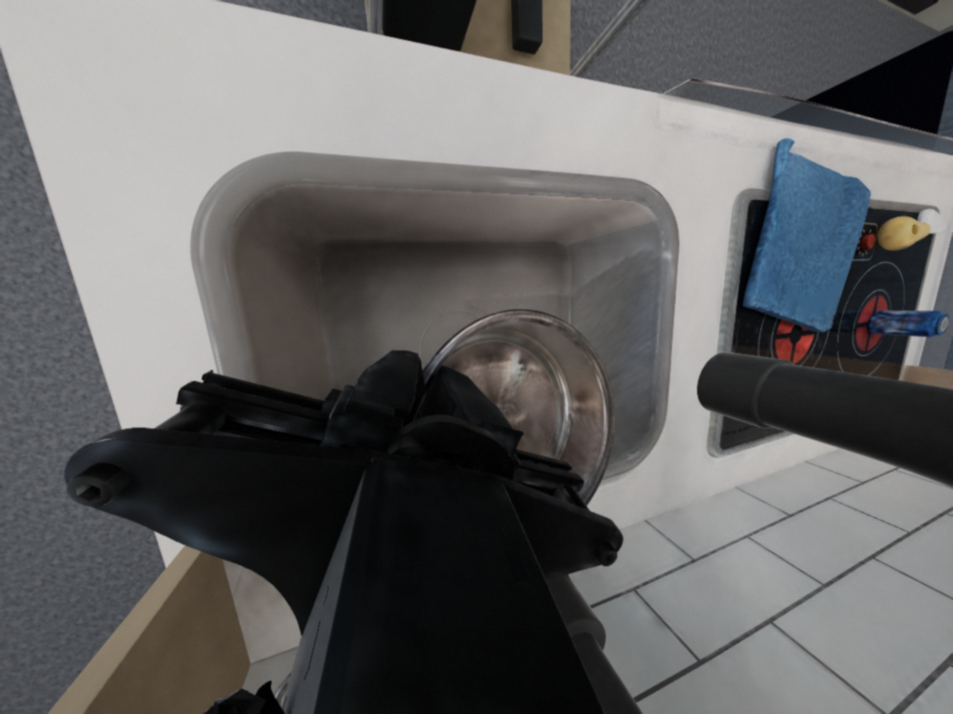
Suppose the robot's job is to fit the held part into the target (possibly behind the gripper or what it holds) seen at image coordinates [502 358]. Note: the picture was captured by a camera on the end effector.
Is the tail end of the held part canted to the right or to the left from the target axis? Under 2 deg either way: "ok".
right
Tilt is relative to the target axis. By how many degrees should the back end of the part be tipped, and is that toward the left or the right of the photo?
5°, toward the left.
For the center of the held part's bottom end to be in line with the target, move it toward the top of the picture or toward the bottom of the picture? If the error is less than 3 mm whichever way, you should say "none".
up
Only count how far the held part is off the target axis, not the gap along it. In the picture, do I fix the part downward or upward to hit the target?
Fix it upward in the picture.
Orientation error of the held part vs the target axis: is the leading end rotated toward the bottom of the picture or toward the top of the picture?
down
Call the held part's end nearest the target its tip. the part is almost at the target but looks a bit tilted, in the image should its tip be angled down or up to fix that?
its tip should be angled up.
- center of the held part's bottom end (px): [493, 416]
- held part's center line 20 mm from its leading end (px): [514, 425]
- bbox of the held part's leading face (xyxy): [408, 332, 561, 502]
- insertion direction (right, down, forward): [-0.31, -0.17, 0.93]
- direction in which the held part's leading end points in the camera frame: [-0.40, -0.01, 0.92]
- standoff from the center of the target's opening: 10 mm
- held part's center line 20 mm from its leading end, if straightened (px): [510, 432]
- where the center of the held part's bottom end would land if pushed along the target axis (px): [486, 409]
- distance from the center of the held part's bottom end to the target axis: 28 mm
